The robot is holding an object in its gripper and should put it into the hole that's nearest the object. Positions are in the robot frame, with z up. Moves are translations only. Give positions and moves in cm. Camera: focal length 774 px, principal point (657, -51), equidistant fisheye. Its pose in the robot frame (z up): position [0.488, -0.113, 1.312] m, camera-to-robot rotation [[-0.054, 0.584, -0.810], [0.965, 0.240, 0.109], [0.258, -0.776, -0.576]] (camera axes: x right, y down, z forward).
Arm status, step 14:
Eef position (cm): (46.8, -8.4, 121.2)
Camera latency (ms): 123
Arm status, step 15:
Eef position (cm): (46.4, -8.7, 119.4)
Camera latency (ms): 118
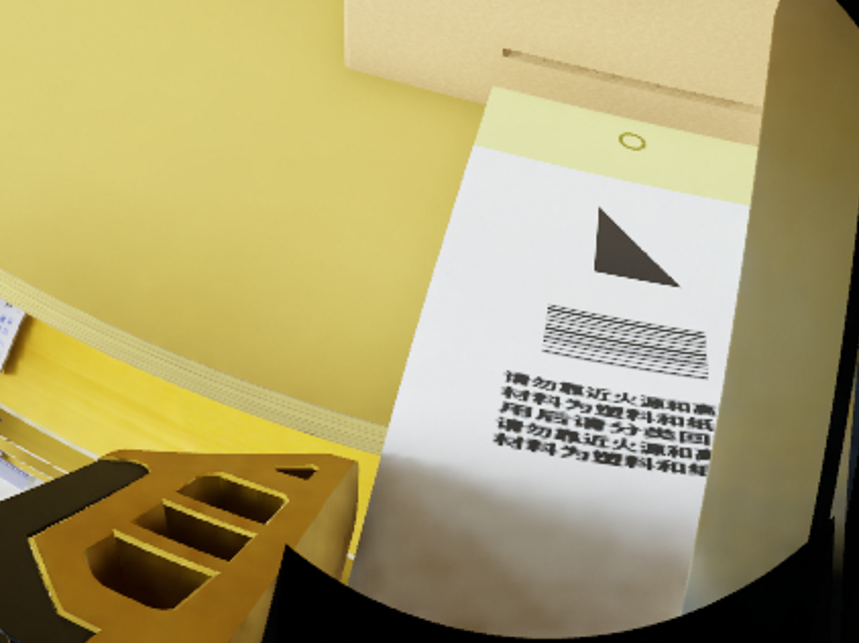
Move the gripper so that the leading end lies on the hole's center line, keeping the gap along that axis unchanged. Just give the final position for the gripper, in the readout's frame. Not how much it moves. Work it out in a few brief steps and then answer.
Now at (46.4, -8.7, 119.4)
Move by (0.0, 0.0, -0.3)
x: 46.4 + 0.0 = 46.4
y: -8.7 + 0.0 = -8.7
z: 119.4 - 0.3 = 119.1
Final answer: (46.4, -8.7, 119.1)
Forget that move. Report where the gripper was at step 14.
(46.8, -8.4, 121.2)
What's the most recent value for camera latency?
118 ms
